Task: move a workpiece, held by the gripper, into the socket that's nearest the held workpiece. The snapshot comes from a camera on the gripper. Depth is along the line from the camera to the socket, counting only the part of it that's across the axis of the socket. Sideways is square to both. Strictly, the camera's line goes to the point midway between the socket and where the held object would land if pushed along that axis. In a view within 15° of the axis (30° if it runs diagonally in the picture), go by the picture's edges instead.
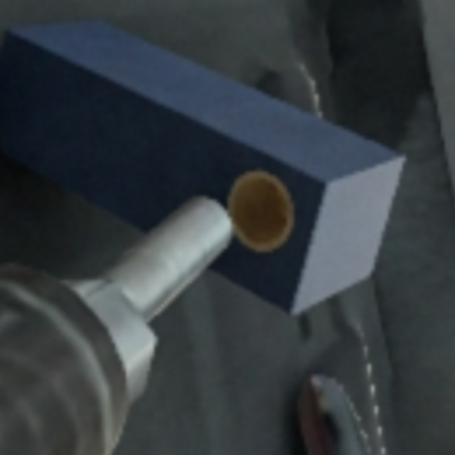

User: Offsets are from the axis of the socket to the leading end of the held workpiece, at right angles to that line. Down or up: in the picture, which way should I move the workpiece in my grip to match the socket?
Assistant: down

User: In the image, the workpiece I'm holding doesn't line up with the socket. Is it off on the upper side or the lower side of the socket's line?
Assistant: upper

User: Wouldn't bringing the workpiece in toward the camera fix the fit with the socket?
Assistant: No

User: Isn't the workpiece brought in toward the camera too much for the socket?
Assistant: Yes

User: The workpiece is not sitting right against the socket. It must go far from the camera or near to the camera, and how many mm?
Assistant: Far from the camera, by 2.1 mm.

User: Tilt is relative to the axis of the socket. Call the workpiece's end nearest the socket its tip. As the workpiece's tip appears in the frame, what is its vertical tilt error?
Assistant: Tip tilted up
